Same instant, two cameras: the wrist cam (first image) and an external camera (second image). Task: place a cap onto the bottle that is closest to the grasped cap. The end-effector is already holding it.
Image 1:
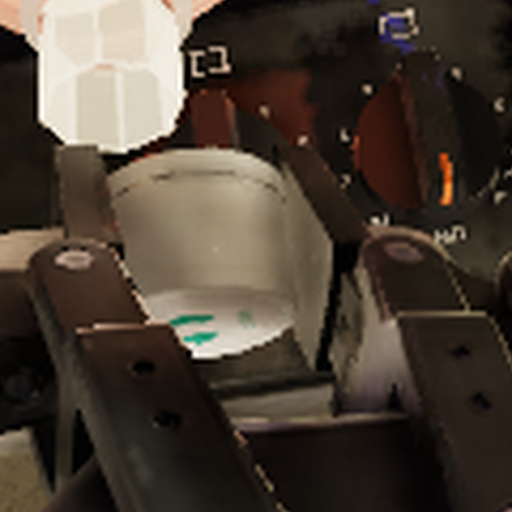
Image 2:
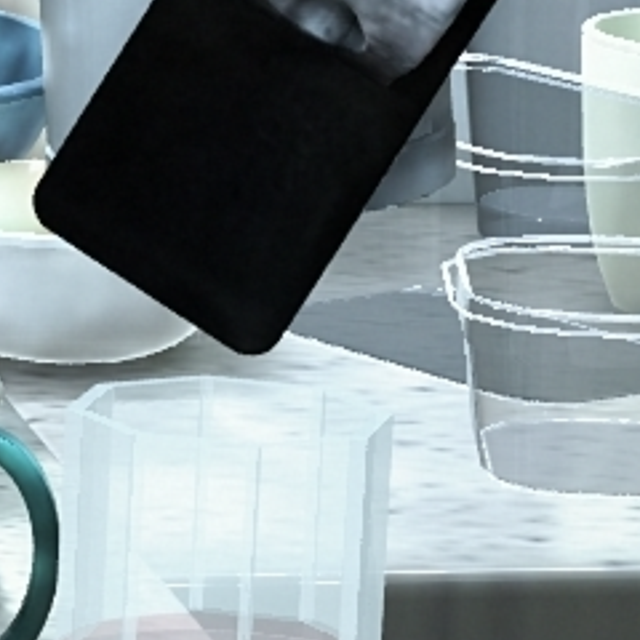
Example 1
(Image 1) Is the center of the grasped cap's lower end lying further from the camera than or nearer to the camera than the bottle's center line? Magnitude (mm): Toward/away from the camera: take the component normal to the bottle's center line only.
Nearer, 0.3 mm
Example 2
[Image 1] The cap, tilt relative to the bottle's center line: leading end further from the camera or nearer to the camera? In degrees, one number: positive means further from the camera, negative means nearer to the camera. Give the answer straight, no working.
-6
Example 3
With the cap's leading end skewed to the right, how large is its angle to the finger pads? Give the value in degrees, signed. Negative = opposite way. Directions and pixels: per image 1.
0
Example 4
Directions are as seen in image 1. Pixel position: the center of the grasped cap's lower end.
(188, 196)
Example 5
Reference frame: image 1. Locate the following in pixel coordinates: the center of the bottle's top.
(110, 108)
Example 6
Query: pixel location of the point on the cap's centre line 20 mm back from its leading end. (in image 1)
(200, 309)
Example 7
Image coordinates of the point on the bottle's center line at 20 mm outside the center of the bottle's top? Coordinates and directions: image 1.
(115, 202)
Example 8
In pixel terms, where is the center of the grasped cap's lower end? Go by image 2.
(253, 188)
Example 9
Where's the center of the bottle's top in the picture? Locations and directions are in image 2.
(230, 408)
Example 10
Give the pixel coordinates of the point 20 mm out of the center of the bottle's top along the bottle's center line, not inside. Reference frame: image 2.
(240, 160)
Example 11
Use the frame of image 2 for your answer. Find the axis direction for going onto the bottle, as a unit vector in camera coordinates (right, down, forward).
[-0.04, 0.97, 0.24]
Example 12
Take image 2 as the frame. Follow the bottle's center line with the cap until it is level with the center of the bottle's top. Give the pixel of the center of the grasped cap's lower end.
(243, 443)
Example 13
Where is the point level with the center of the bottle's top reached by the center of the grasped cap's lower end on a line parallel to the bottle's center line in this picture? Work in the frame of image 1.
(179, 101)
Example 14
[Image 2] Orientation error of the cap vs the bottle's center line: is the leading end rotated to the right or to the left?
Right
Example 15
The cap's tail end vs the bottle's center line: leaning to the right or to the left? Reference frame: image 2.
Left
